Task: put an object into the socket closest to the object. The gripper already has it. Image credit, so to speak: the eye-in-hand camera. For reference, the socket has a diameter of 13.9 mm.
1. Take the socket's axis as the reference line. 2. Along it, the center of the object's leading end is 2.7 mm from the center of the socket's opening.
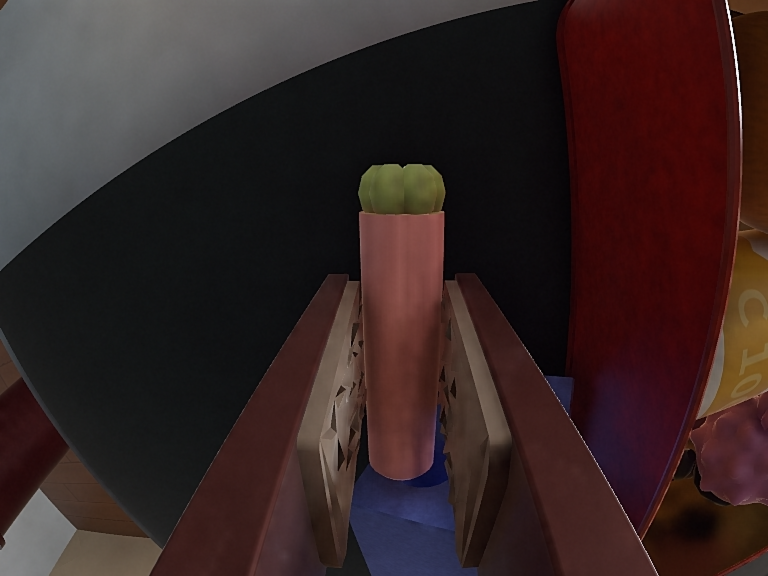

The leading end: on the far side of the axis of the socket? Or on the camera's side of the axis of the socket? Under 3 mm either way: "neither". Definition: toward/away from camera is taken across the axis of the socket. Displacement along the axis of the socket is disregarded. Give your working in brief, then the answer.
Leading end at (401, 463), socket at (425, 461)
Gap along the axis ≈ 2.7 mm
Pushed straight in, it lands at (403, 472)
Its miss has a component of 6.9 px towards the camera
Scale that way ≈ 3.51 px/mm
Offset = 6.9 / 3.51 = 2.0 mm
So: neither
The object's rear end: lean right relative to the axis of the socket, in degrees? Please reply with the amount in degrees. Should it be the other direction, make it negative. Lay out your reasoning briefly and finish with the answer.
Leading end at (401, 463)
50 mm back along its center line: (401, 198)
If it were straight, that would be at (353, 206)
The difference has a component of 49.3 px right
At about 6.82 px/mm, that's 49.3 / 6.82 = 7.2 mm
Its rear end leans asin(7.2 / 50) = 8° that way, so its leading end points left
So: 8
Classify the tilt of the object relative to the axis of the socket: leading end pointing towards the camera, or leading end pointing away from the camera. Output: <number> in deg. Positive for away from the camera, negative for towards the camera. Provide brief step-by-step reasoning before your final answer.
If it were straight, the object would be seen about 43° from end-on
It's seen about 50° from end-on
Its rear end leans 50 - 43 = 7° away from the camera, so its leading end points towards the camera
So: -7
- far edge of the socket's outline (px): (420, 439)
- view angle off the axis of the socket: 43°
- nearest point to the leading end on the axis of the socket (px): (423, 453)
